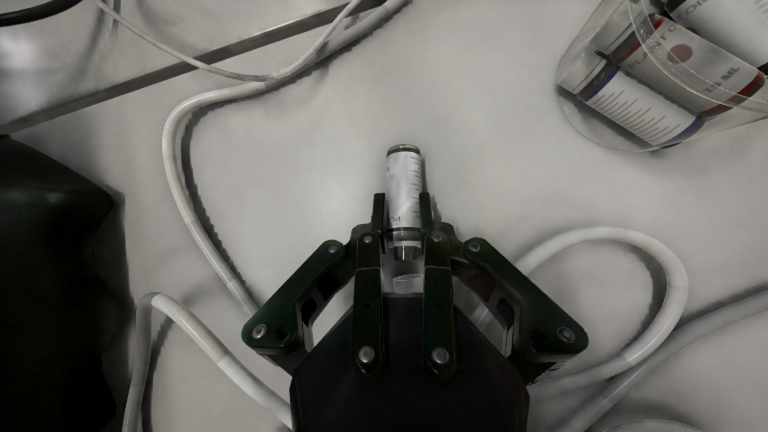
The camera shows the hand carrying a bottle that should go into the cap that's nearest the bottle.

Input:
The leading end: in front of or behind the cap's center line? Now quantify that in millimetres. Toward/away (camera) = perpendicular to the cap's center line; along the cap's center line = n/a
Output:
Can't tell exactly from this view: somewhere between 18 mm in front and 2 mm in front. I'd look again from closer, or from another side.

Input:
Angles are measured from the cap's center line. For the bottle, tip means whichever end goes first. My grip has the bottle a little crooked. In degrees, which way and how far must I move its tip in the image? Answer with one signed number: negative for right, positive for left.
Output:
-7°

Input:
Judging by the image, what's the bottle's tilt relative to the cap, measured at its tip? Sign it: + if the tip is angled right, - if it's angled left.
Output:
-7°

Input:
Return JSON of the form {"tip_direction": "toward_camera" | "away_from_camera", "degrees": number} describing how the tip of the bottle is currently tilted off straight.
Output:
{"tip_direction": "toward_camera", "degrees": 7}

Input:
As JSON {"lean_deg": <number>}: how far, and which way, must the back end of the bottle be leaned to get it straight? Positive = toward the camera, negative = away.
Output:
{"lean_deg": 7}
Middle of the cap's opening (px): (408, 277)
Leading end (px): (405, 261)
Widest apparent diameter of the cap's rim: 26 px
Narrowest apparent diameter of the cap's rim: 5 px
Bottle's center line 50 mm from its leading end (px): (404, 187)
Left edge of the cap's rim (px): (395, 279)
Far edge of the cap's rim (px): (408, 275)
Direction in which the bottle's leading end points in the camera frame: [0.00, 0.98, -0.20]
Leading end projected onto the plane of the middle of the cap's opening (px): (408, 280)
